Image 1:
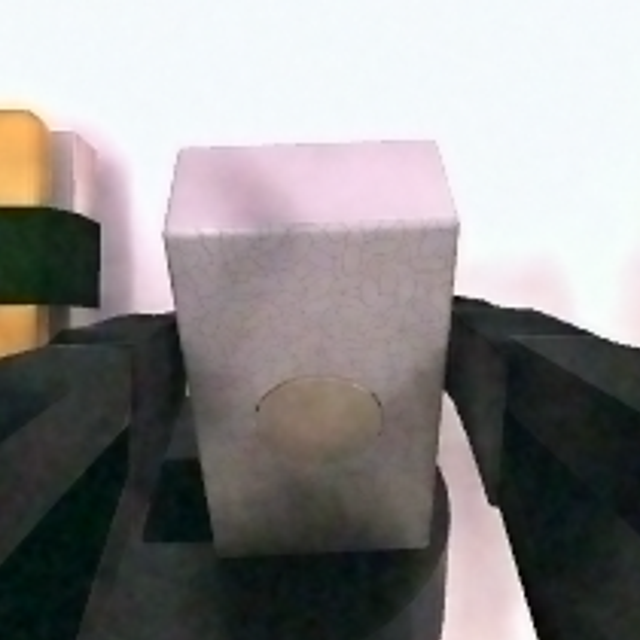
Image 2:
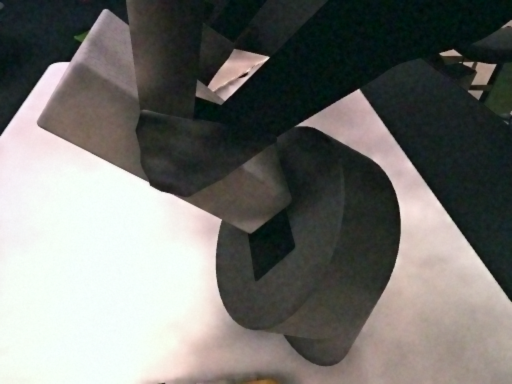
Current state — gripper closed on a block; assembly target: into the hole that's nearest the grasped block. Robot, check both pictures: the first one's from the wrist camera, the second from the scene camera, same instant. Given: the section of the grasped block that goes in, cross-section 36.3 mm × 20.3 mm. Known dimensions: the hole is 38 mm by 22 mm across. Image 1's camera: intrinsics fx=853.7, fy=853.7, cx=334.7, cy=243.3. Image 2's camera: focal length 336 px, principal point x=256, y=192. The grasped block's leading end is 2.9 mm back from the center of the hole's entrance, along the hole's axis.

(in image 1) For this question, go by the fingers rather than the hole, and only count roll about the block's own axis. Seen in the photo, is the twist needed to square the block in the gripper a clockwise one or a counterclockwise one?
It's a clockwise twist.

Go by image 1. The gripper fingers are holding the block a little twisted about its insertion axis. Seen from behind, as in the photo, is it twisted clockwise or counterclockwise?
Counterclockwise
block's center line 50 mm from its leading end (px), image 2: x=142, y=105
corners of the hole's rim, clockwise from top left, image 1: x=160, y=459, x=352, y=454, x=357, y=538, x=140, y=543
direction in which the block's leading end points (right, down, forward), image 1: [0.01, 0.79, 0.61]
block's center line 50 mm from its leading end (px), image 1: x=313, y=294
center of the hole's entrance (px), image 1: x=253, y=496
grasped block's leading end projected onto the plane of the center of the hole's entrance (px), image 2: x=268, y=185
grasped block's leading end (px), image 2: x=262, y=183

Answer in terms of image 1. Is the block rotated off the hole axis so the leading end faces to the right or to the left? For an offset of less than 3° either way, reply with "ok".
ok

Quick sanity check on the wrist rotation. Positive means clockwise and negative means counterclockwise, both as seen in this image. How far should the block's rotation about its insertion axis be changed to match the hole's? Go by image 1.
2°

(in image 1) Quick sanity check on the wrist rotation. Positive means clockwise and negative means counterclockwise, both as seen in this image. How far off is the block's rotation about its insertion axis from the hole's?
-2°
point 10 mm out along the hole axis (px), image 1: x=250, y=454

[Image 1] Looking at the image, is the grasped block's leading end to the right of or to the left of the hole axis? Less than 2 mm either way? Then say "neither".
right

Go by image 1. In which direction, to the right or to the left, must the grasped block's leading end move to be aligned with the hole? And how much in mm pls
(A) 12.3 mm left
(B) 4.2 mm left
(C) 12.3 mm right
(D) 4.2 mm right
A

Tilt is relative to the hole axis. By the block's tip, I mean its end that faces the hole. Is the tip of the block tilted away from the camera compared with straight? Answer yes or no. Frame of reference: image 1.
yes

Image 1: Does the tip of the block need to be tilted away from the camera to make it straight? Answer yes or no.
no
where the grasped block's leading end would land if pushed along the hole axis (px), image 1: x=321, y=517
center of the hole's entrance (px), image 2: x=265, y=220

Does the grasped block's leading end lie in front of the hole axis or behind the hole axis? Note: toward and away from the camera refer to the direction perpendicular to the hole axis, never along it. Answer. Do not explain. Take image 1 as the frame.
in front

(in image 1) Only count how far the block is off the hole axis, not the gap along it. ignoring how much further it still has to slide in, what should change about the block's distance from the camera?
make it farther
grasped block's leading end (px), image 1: x=320, y=505
